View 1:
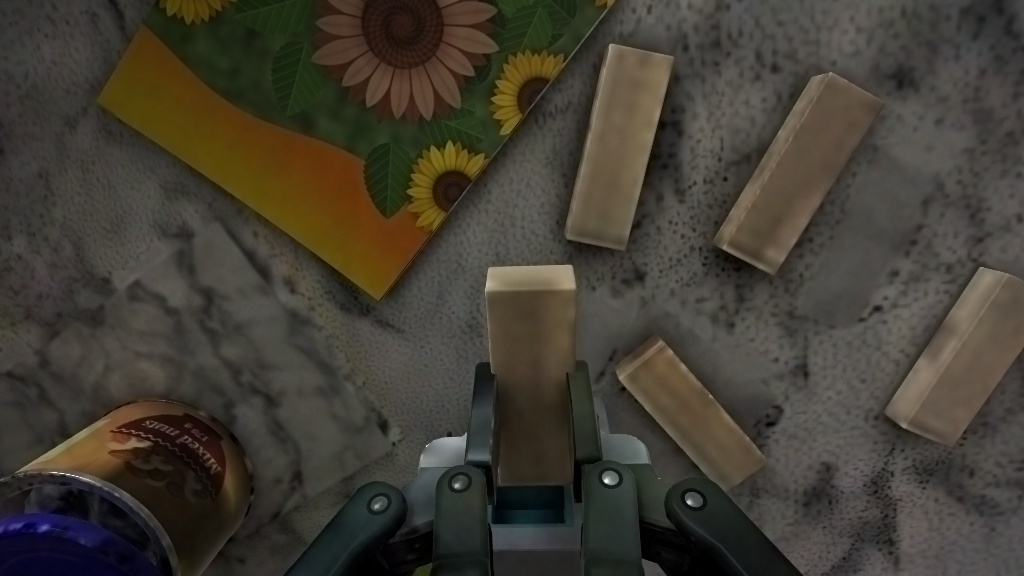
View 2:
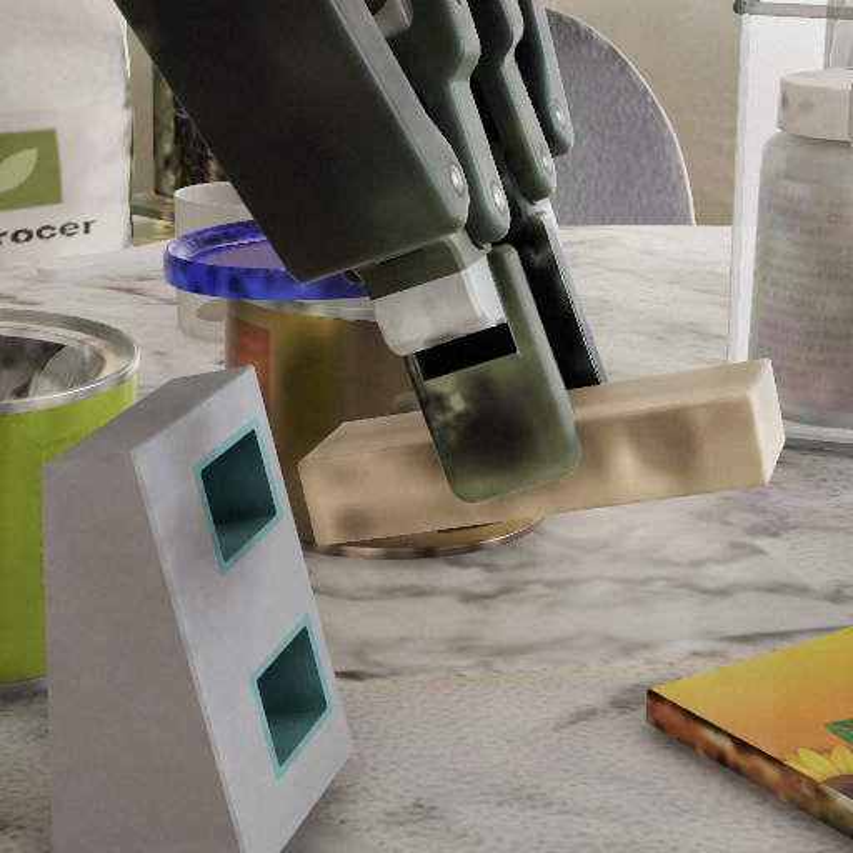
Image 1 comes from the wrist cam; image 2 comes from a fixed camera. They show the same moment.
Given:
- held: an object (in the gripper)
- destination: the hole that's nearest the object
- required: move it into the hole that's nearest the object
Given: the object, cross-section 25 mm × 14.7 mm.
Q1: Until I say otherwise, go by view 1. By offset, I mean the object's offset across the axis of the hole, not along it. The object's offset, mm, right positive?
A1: 3.0 mm
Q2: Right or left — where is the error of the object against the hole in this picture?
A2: Right
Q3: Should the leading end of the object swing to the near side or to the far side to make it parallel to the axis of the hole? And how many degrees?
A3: far side, 1°
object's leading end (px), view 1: (536, 469)
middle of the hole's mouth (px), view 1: (528, 504)
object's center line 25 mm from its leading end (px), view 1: (534, 414)
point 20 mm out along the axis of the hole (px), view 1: (527, 465)
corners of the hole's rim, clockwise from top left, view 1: (492, 486), (563, 485), (567, 523), (490, 524)
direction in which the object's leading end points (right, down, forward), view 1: [0.04, 0.88, 0.47]
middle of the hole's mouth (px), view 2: (239, 493)
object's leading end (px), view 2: (328, 482)
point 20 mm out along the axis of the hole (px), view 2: (346, 476)
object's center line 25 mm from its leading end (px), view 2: (468, 462)
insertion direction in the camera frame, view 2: [-0.94, 0.16, 0.32]
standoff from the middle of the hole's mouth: 17.8 mm
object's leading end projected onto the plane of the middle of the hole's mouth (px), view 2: (233, 498)
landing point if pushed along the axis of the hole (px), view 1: (536, 504)
